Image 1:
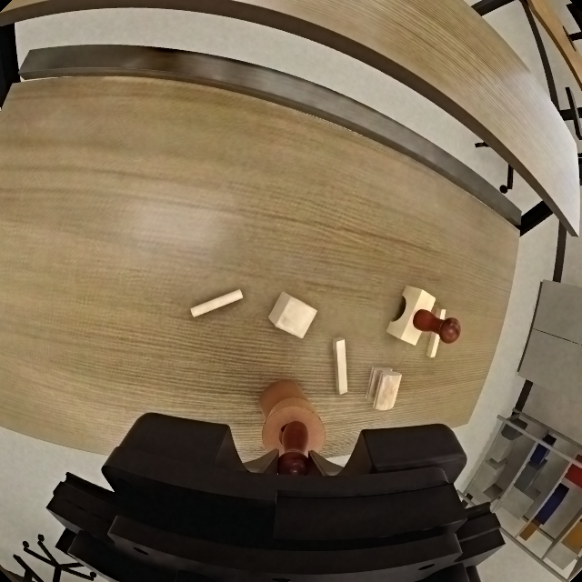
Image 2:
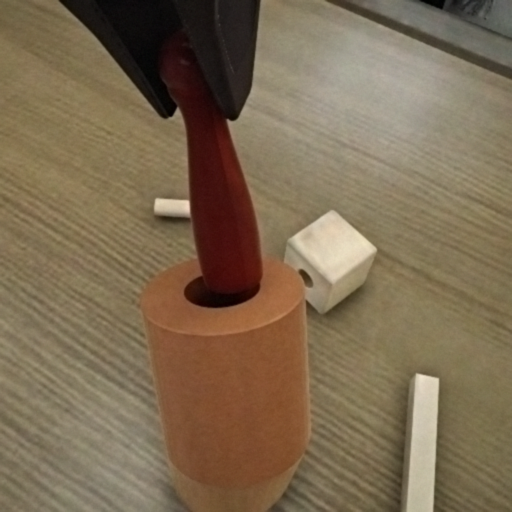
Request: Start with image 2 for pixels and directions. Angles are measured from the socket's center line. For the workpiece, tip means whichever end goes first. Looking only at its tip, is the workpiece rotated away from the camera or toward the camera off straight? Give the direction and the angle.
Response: Away from the camera, 4°

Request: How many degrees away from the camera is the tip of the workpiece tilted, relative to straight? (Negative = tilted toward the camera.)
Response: 4°

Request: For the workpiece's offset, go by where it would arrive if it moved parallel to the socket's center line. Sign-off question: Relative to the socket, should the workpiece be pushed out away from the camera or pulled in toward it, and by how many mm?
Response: In toward the camera, 3 mm

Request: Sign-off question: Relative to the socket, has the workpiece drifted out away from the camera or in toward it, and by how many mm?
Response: Out away from the camera, 3 mm

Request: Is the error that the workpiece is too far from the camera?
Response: Yes

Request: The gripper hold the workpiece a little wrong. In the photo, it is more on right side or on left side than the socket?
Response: Right side

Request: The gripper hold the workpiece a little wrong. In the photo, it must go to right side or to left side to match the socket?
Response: Left side

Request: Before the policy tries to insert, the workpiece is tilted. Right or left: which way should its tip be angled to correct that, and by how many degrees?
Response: Left, 4 degrees
